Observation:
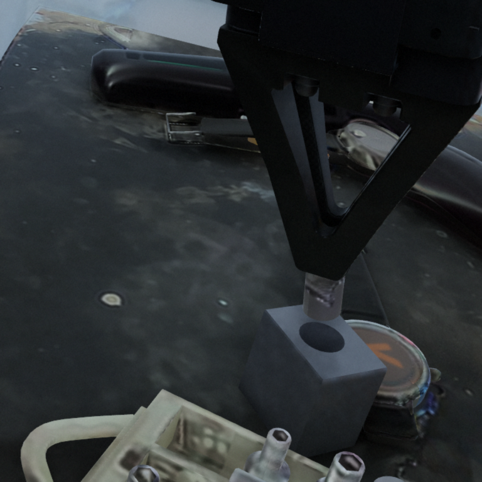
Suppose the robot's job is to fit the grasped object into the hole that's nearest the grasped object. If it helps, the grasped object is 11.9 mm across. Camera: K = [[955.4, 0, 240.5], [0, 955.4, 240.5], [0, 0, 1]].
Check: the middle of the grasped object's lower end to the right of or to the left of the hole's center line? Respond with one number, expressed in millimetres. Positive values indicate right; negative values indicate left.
-2.9
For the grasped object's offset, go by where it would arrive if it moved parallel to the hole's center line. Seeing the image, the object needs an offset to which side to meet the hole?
The right
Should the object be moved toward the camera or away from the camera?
toward the camera
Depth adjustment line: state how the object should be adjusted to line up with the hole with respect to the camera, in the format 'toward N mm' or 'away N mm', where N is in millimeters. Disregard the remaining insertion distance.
toward 5.4 mm
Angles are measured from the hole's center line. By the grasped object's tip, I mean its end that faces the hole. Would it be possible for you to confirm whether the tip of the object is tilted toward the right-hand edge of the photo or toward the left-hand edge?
It is tilted toward the right-hand edge.
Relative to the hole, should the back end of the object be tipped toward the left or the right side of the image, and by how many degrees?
Toward the right side, 12 degrees
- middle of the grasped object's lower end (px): x=321, y=311
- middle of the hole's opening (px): x=321, y=336
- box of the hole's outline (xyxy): [299, 321, 344, 352]
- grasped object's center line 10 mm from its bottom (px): x=324, y=283
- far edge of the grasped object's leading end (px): x=325, y=301
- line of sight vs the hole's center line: 56 degrees
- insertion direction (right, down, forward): [-0.25, 0.82, 0.51]
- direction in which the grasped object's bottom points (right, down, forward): [-0.05, 0.88, 0.47]
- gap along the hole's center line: 5.4 mm
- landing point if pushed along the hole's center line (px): x=316, y=324
